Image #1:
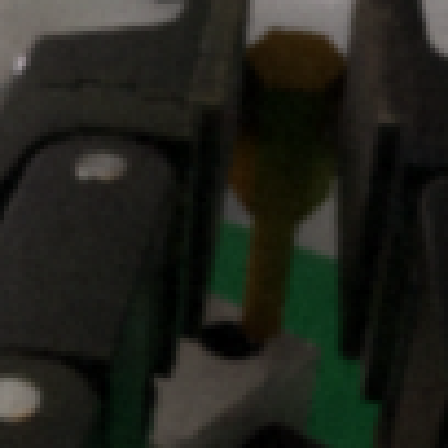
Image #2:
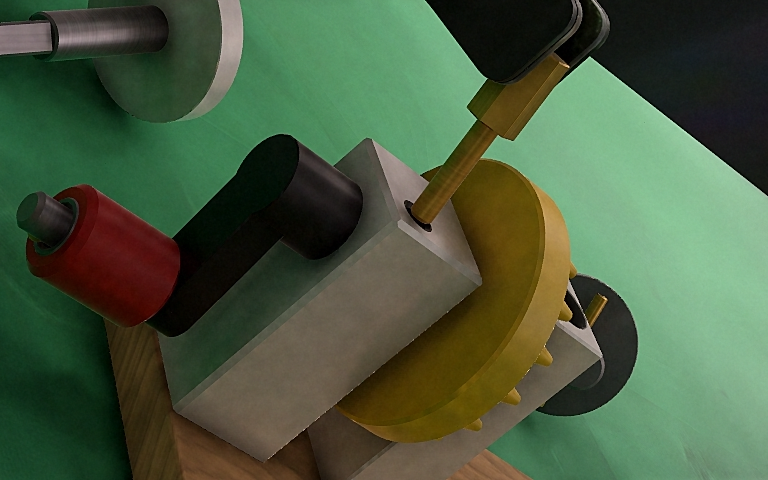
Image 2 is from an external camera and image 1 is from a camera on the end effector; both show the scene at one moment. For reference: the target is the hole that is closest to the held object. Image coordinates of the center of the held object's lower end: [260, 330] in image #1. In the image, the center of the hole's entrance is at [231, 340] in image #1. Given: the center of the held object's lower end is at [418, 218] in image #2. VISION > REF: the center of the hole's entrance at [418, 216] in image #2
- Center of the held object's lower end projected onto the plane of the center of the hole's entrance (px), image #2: [415, 221]
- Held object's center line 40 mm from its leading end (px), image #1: [295, 66]
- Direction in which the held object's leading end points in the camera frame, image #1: [-0.05, 0.75, 0.66]
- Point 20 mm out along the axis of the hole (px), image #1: [251, 194]
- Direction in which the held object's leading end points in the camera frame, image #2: [-0.59, 0.78, 0.21]
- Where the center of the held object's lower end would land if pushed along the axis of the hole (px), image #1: [259, 336]

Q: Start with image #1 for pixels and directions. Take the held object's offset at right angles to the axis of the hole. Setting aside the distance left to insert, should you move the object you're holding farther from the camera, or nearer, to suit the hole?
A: Nearer

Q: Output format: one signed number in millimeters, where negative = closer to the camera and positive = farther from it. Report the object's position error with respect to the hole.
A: 1.6
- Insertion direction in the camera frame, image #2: [-0.73, 0.61, 0.31]

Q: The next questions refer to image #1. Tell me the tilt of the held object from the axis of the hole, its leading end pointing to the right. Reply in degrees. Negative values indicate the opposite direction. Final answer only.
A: 0.8

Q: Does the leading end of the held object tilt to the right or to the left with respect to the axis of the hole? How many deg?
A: Right, 0.8°
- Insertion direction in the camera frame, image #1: [-0.10, 0.88, 0.47]
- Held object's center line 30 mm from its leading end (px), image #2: [511, 95]

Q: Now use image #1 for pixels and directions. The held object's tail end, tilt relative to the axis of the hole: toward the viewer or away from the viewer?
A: Toward

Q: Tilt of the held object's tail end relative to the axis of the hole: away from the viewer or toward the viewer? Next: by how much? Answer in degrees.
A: Toward, 13.6°
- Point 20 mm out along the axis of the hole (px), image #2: [493, 152]
